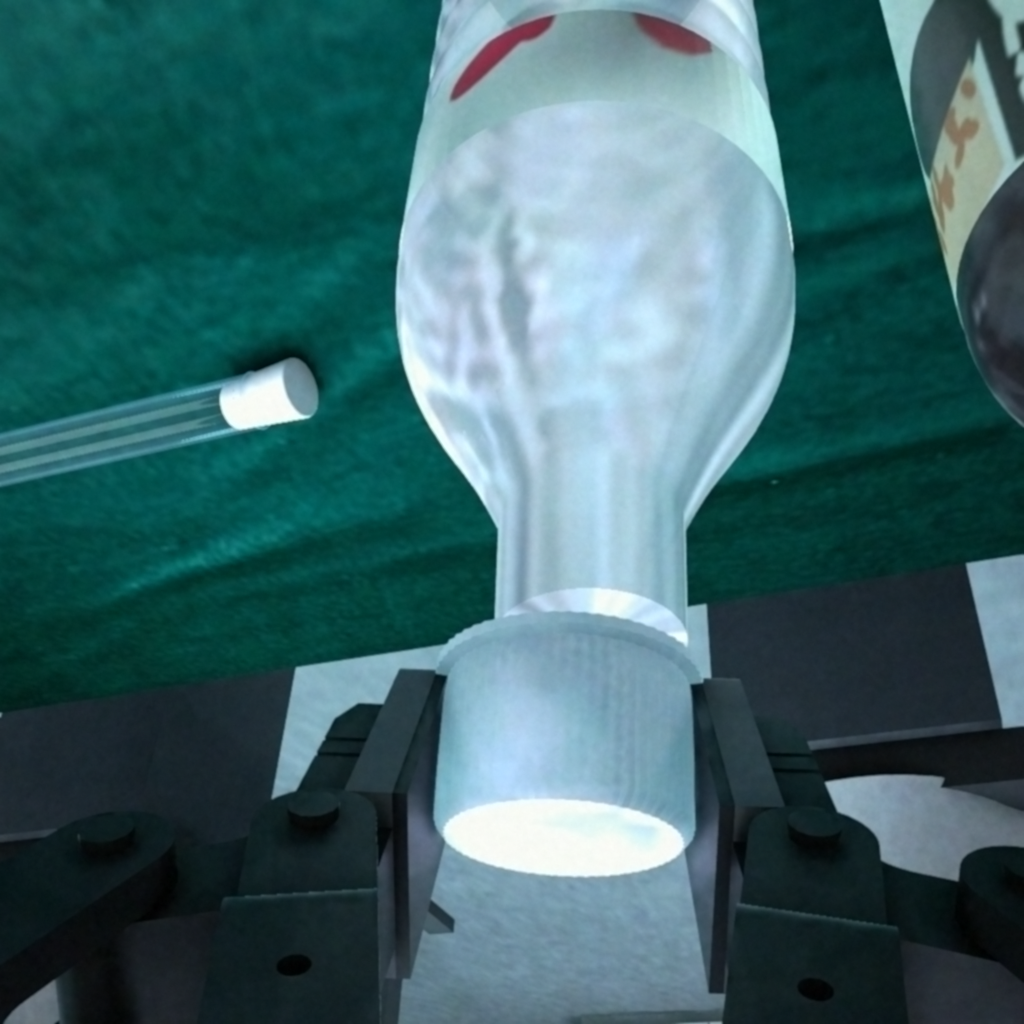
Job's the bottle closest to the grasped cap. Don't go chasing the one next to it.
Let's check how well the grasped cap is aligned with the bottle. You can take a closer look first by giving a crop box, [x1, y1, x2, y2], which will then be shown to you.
[320, 500, 740, 920]
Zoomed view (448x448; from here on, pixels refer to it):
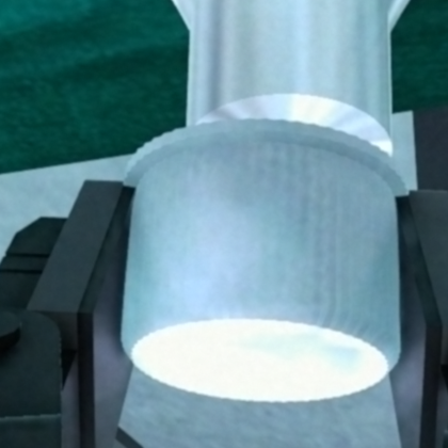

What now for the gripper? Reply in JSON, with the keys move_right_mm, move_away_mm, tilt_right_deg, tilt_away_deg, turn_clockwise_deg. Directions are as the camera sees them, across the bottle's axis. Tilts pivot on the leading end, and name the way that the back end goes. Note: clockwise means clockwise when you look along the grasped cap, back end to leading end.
{"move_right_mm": 2.8, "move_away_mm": 1.6, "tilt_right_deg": 1, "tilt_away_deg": -4, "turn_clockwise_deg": 0}

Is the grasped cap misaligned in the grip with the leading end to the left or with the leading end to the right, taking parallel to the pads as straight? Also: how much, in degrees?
0°
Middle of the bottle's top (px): [288, 153]
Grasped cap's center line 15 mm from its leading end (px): [261, 303]
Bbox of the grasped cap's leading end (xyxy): [124, 118, 407, 242]
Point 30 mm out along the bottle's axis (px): [286, 385]
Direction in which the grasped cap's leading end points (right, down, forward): [0.06, -0.83, 0.55]
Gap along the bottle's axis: 5.7 mm
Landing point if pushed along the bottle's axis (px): [266, 146]
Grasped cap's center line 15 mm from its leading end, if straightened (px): [262, 300]
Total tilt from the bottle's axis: 4°
